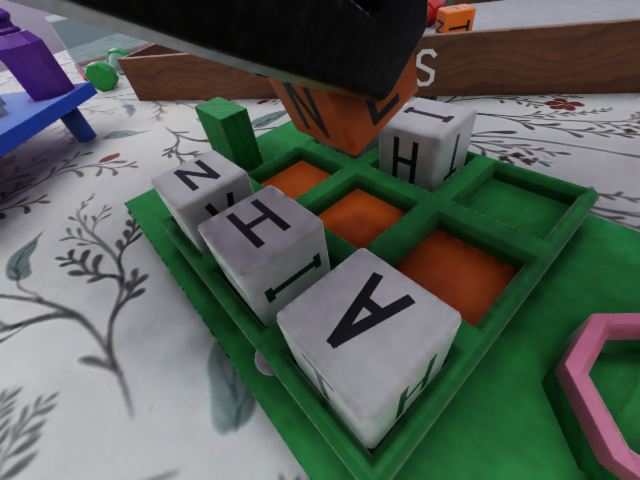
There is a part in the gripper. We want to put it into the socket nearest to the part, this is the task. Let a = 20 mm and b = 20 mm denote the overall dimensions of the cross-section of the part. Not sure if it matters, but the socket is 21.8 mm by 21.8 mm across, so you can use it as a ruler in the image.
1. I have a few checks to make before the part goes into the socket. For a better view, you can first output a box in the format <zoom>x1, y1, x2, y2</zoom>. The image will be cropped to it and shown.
<zoom>200, 50, 470, 320</zoom>
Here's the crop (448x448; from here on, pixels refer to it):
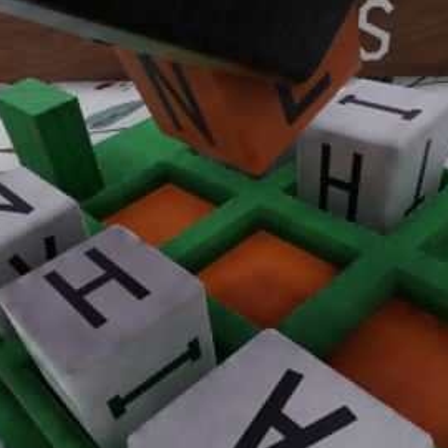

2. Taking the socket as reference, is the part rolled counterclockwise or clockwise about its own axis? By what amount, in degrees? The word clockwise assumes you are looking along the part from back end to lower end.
clockwise, 2°

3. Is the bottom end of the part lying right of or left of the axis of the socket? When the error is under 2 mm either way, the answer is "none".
none

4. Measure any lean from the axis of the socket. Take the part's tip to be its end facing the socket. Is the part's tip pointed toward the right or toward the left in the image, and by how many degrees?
Toward the right, 14°

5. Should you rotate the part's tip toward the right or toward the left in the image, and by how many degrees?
Toward the left, 14°

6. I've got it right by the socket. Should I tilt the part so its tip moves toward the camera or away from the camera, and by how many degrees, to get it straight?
Tip toward the camera, 13°

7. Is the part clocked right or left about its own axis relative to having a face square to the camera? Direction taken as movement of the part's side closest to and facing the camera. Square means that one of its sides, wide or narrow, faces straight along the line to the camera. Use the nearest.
right

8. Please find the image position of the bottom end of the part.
(256, 105)

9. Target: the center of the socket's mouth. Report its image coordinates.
(262, 259)

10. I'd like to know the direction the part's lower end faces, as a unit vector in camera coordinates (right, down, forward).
[0.38, 0.47, 0.80]

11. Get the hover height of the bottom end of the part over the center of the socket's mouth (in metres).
0.0263 m

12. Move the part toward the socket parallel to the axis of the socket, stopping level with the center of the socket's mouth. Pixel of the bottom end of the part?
(263, 258)
